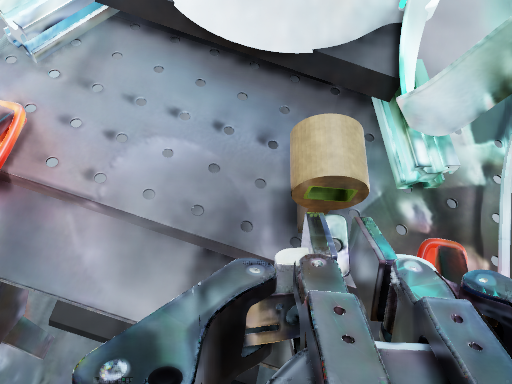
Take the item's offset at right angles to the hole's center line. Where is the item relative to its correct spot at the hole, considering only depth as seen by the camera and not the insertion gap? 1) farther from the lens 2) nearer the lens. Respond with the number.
1
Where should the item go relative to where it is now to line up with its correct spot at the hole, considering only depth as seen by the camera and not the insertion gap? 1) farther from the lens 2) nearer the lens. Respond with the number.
2
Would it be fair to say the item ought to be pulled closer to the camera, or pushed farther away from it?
pulled
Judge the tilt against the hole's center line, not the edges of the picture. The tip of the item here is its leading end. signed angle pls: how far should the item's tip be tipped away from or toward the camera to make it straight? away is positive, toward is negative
+5.9°
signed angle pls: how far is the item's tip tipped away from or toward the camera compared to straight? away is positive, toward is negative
-5.9°
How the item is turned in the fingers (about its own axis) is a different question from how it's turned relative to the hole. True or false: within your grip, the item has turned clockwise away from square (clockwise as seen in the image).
False
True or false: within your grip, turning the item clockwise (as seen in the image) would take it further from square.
False
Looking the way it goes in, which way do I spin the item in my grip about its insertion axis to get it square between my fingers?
Clockwise
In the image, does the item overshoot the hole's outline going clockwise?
No.
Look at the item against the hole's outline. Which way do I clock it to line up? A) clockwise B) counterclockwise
A
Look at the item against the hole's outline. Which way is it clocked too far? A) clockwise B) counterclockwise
B
